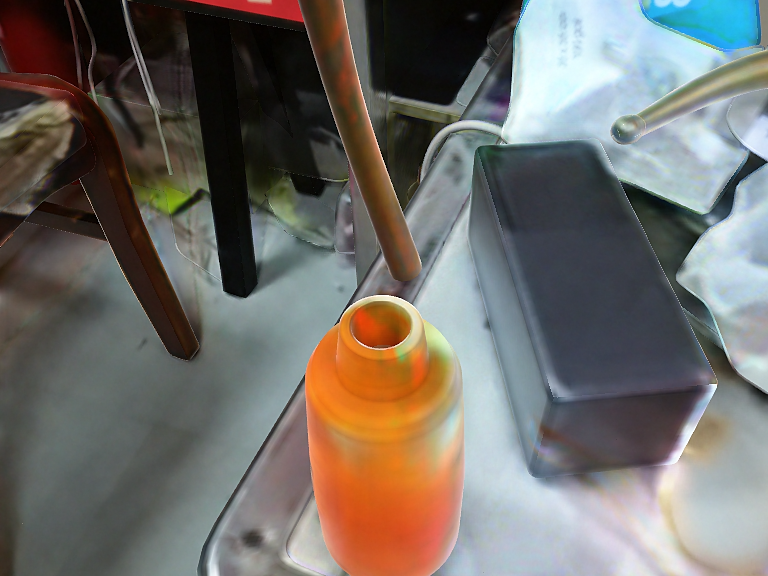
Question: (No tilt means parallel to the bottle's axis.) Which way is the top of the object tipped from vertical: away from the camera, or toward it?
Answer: toward
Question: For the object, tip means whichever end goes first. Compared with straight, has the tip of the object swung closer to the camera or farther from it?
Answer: farther
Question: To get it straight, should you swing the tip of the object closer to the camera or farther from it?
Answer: closer
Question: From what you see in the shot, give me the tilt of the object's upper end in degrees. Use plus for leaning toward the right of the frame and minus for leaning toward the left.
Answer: -9°
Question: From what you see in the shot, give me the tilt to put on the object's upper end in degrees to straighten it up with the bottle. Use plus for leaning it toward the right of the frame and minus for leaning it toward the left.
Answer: 9°
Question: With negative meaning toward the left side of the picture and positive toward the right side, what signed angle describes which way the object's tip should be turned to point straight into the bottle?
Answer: -9°
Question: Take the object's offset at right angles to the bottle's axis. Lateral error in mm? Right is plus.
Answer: 6 mm
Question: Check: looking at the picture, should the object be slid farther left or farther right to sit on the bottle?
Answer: Farther left
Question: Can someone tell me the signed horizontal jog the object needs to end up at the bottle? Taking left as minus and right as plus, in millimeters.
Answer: -6 mm
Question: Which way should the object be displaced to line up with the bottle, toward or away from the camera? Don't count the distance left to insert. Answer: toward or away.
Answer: away
